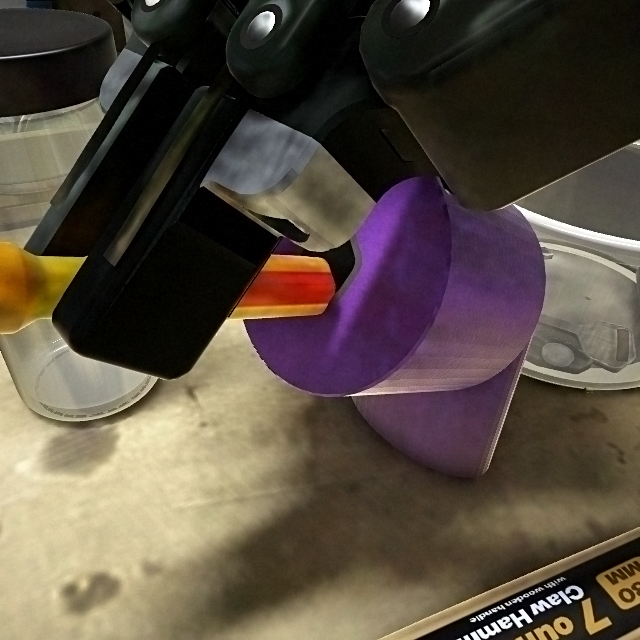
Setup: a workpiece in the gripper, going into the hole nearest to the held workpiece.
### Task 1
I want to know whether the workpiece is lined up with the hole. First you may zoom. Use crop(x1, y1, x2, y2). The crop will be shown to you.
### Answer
crop(200, 220, 420, 440)
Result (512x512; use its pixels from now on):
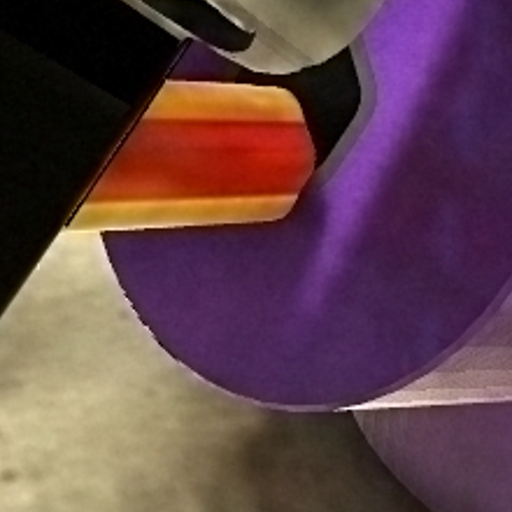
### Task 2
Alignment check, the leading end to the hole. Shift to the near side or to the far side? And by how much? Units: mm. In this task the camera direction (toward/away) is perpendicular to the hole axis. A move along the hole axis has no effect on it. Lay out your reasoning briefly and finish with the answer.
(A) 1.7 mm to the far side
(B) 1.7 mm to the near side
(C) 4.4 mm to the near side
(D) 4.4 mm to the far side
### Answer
Leading end at (270, 151), hole at (294, 93)
Gap along the axis ≈ 3.5 mm
Pushed straight in, it lands at (296, 156)
Its miss has a component of 14.8 px to the near side
Scale that way ≈ 8.84 px/mm
Offset = 14.8 / 8.84 = 1.7 mm
Answer: A
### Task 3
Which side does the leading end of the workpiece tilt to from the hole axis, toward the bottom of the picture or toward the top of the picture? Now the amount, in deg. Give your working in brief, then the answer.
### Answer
Leading end at (270, 151)
10 mm back along its center line: (182, 152)
If it were straight, that would be at (187, 137)
The difference has a component of 15.9 px toward the bottom of the picture
At about 12.73 px/mm, that's 15.9 / 12.73 = 1.2 mm
Its back end leans asin(1.2 / 10) = 7° that way, so its leading end points toward the top of the picture
Answer: up, 7°
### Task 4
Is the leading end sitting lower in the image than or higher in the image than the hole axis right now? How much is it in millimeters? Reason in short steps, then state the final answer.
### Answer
Leading end at (270, 151), hole at (294, 93)
Gap along the axis ≈ 3.5 mm
Pushed straight in, it lands at (296, 156)
Its miss has a component of 60.8 px toward the bottom of the picture
Scale that way ≈ 11.61 px/mm
Offset = 60.8 / 11.61 = 5.2 mm
Answer: lower, 5.2 mm
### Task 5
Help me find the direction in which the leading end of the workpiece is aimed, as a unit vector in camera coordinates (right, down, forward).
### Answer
[0.68, -0.05, 0.73]
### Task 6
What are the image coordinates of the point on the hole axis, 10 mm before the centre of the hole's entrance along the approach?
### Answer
(216, 75)
